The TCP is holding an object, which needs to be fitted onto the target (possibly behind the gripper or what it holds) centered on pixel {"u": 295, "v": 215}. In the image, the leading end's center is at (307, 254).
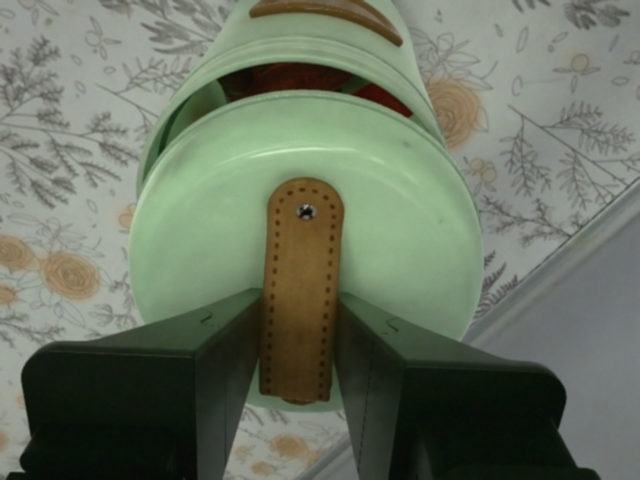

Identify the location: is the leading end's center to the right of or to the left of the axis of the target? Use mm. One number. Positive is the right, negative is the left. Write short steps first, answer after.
Leading end at (307, 254), target at (295, 215)
Gap along the axis ≈ 5.6 mm
Pushed straight on, it lands at (308, 245)
Its miss has a component of 15.5 px to the right
Scale that way ≈ 3.01 px/mm
Offset = 15.5 / 3.01 = 5.1 mm
=> 5.1
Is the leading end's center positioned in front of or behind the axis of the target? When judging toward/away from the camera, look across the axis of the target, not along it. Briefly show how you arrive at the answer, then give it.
Leading end at (307, 254), target at (295, 215)
Gap along the axis ≈ 5.6 mm
Pushed straight on, it lands at (308, 245)
Its miss has a component of 28.0 px away from the viewer
Scale that way ≈ 2.56 px/mm
Offset = 28.0 / 2.56 = 10.9 mm
=> Behind
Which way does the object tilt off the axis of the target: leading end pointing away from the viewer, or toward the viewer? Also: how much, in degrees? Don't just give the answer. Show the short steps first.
Leading end at (307, 254)
30 mm back along its center line: (302, 314)
If it were straight, that would be at (301, 312)
The difference has a component of 1.7 px away from the viewer
At about 2.71 px/mm, that's 1.7 / 2.71 = 0.6 mm
Its tail end leans asin(0.6 / 30) = 1° that way, so its leading end points toward the viewer
=> 1 deg toward
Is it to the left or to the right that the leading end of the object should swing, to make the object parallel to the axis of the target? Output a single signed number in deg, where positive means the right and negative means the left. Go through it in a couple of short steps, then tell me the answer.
Leading end at (307, 254)
30 mm back along its center line: (302, 314)
If it were straight, that would be at (301, 312)
The difference has a component of 1.3 px to the right
At about 3.48 px/mm, that's 1.3 / 3.48 = 0.4 mm
Its tail end leans asin(0.4 / 30) = 1° that way, so its leading end points to the left
=> 1
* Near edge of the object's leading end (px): (327, 90)
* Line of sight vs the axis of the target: 30 deg
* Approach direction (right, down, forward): [0.03, -0.54, 0.84]
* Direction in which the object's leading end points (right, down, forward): [0.02, -0.55, 0.83]
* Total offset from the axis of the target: 12.1 mm
